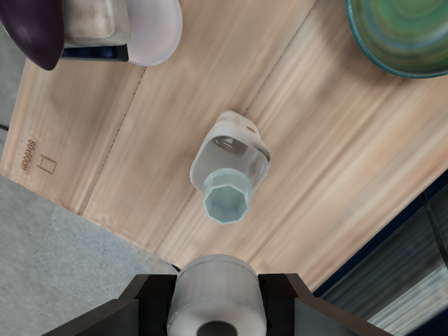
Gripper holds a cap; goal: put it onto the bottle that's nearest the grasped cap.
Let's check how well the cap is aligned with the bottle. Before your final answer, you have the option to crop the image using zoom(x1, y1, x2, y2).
zoom(80, 96, 320, 336)
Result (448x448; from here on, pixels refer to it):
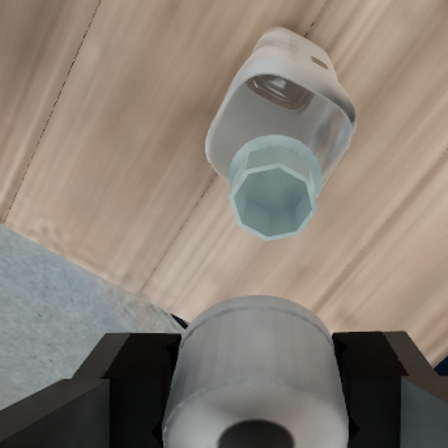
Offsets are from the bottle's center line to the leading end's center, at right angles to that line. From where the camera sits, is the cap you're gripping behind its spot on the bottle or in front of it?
Behind
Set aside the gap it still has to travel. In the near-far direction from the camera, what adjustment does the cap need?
Move it nearer the camera.
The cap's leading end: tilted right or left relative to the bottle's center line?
Left
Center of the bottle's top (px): [272, 203]
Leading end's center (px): [256, 354]
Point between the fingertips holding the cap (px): [257, 362]
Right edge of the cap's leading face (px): [332, 357]
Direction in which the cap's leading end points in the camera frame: [-0.02, -0.35, 0.94]
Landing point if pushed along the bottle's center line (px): [268, 238]
